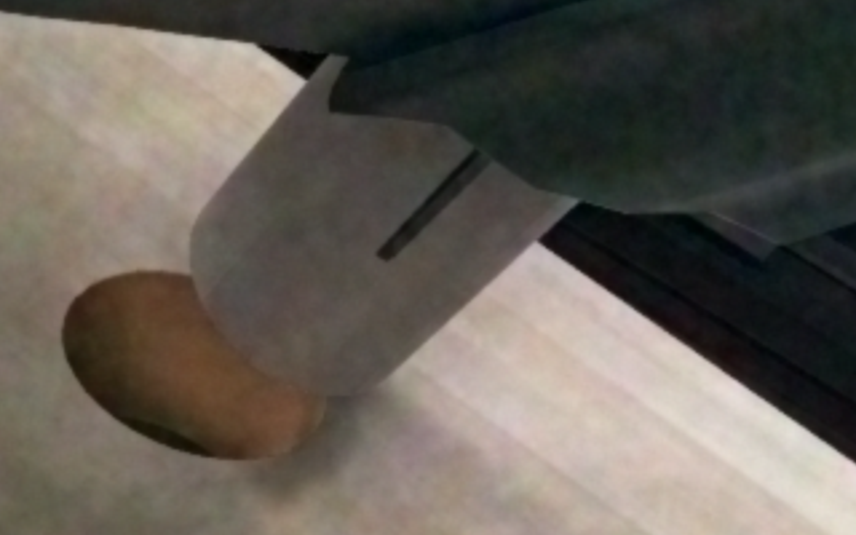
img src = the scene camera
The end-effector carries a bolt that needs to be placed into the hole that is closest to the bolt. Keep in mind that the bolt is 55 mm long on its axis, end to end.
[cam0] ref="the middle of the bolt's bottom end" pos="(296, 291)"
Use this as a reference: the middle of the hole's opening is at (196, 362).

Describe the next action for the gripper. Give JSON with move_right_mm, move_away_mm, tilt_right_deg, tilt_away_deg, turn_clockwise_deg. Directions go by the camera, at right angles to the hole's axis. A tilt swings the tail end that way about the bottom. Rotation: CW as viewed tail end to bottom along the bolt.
{"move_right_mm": -3.7, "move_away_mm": -1.2, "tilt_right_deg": -15, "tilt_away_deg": 9, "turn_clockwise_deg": 0}
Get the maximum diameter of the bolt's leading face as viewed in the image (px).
251 px
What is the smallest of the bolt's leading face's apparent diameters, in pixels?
171 px
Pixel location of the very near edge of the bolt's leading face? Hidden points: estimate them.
(257, 373)
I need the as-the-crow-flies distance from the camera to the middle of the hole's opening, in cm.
20.0 cm
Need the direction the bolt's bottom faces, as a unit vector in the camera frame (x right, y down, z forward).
[-0.56, 0.52, 0.64]
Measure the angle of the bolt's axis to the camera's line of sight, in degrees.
47°
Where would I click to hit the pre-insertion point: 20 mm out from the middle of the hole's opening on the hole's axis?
(305, 97)
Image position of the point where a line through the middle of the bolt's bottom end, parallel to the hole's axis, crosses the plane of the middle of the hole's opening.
(260, 375)
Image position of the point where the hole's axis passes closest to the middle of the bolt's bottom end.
(230, 277)
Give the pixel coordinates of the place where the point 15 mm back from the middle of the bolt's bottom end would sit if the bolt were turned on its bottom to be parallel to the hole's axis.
(383, 89)
